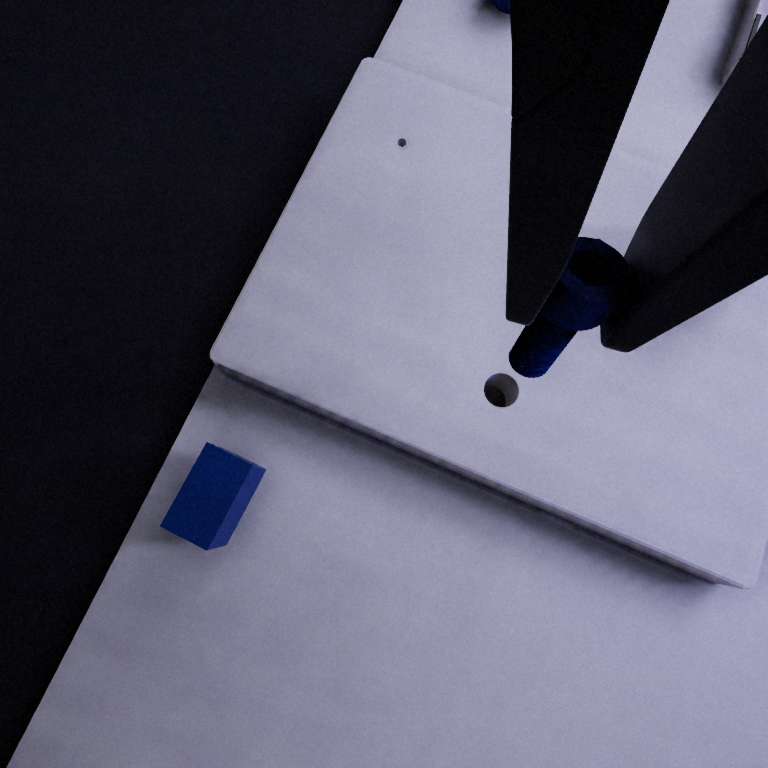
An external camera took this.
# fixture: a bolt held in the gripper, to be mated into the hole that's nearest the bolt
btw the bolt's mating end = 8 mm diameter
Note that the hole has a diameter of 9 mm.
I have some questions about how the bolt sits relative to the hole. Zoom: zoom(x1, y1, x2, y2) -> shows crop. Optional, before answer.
zoom(410, 240, 630, 460)
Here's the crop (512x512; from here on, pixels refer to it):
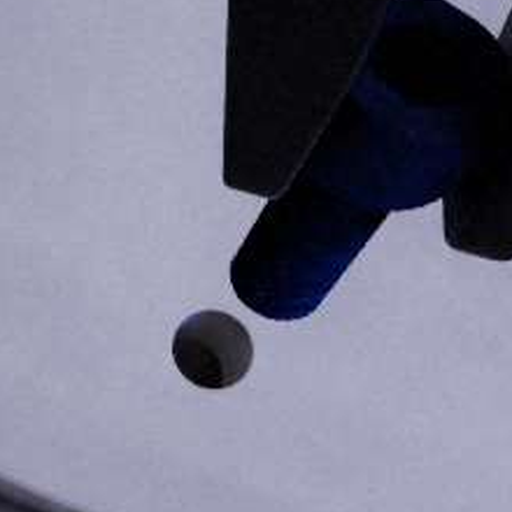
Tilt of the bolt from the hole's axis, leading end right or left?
left
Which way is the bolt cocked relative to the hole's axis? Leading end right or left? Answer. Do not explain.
left
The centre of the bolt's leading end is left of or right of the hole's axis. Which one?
left
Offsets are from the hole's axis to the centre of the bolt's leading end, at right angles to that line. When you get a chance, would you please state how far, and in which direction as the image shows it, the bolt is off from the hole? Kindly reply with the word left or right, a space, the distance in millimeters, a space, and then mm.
left 3.1 mm
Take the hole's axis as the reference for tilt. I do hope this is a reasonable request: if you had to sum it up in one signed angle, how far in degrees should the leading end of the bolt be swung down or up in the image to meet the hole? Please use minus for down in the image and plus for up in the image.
+15°
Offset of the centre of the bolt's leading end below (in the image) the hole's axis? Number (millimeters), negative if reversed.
+1.9
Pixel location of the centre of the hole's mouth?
(212, 349)
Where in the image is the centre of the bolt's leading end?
(275, 282)
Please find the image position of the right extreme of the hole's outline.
(252, 349)
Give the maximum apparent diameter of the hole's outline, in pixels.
80 px
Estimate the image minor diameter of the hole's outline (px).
76 px
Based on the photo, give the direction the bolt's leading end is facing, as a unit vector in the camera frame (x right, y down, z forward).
[-0.10, 0.46, 0.88]
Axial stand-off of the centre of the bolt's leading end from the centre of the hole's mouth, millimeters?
35.9 mm
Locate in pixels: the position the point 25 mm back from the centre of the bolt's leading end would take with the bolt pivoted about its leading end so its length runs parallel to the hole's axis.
(382, 182)
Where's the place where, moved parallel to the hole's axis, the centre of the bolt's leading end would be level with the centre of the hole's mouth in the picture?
(185, 365)
